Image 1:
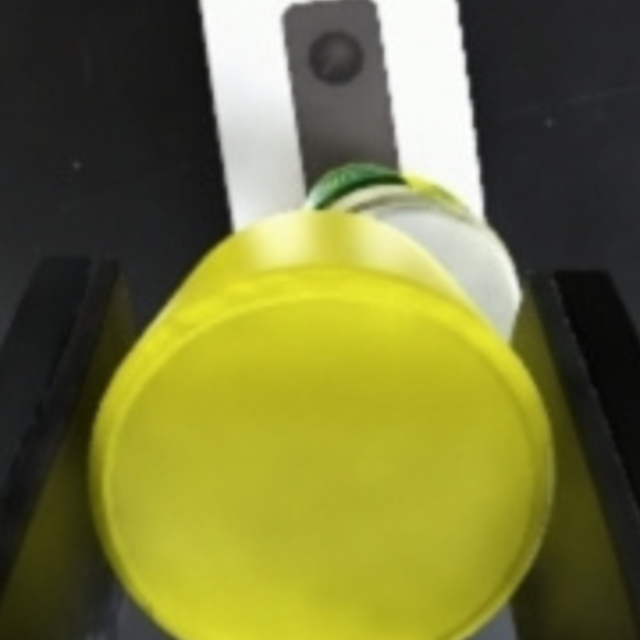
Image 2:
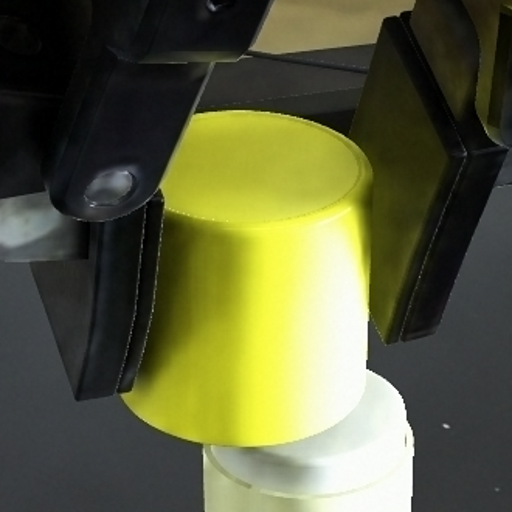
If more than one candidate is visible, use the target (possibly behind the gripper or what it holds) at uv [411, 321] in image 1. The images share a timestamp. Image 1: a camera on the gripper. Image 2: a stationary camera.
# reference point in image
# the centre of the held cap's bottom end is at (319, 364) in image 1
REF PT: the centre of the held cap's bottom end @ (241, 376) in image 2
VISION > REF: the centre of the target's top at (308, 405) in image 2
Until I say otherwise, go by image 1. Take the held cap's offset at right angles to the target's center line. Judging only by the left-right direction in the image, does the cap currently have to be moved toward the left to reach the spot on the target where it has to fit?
No
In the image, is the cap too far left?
Yes
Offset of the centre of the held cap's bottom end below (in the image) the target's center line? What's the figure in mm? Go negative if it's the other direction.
2
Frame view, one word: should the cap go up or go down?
up
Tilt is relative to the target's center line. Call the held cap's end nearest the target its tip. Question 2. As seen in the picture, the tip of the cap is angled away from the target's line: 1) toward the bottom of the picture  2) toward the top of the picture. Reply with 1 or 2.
2
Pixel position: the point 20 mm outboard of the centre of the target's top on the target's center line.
(439, 376)
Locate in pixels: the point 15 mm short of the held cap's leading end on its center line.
(320, 423)
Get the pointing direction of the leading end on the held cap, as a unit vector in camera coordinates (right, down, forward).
[-0.04, -0.26, 0.97]
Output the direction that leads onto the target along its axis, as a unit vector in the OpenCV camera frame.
[-0.02, -0.23, 0.97]
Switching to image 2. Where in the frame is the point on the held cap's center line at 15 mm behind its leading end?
(242, 270)
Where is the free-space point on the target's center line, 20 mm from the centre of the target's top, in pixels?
(309, 267)
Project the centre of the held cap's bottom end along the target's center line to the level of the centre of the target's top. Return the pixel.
(242, 432)
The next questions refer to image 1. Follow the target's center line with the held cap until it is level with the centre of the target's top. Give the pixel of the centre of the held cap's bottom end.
(319, 343)
